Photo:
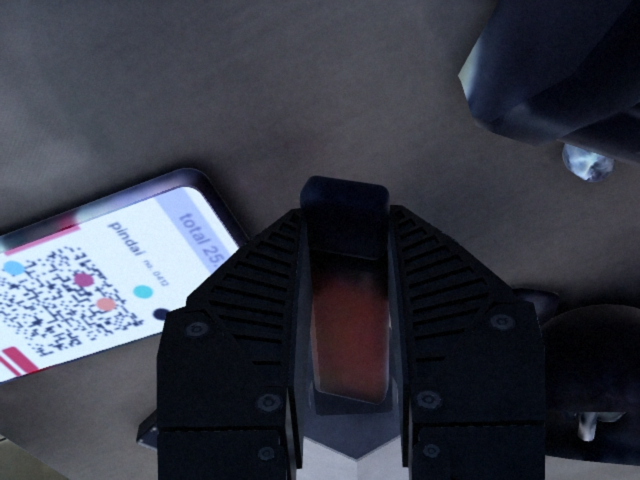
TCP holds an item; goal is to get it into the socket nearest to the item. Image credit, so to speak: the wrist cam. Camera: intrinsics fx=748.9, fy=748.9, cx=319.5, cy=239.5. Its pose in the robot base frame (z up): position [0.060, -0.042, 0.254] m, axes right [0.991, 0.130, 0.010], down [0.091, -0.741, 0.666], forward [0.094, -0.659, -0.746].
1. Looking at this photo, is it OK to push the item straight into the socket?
Not yet. Turn the item 18 deg counterclockwise, as seen from its tail end. Then push it straight in.
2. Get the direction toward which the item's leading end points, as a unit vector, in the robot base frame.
[0.18, -0.98, 0.01]
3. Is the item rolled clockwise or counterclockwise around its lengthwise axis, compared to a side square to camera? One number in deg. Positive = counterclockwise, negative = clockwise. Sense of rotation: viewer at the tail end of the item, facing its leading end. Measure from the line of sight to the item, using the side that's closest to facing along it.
-18
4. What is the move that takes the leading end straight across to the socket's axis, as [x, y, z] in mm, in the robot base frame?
[0.4, 0.1, 0.2]
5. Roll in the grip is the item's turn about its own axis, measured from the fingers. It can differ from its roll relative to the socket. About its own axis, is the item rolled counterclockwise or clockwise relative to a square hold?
Clockwise
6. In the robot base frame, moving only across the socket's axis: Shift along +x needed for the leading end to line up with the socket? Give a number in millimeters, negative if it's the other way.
0.4
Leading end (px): (351, 389)
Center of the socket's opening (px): (353, 393)
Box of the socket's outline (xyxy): [308, 373, 398, 415]
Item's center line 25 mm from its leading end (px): (349, 337)
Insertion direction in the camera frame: [0.07, 0.74, 0.66]
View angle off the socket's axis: 37 deg
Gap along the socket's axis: 1.9 mm
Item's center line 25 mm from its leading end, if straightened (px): (348, 338)
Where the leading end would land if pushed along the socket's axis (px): (351, 393)
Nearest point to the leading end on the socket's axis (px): (352, 390)
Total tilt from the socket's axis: 1 deg
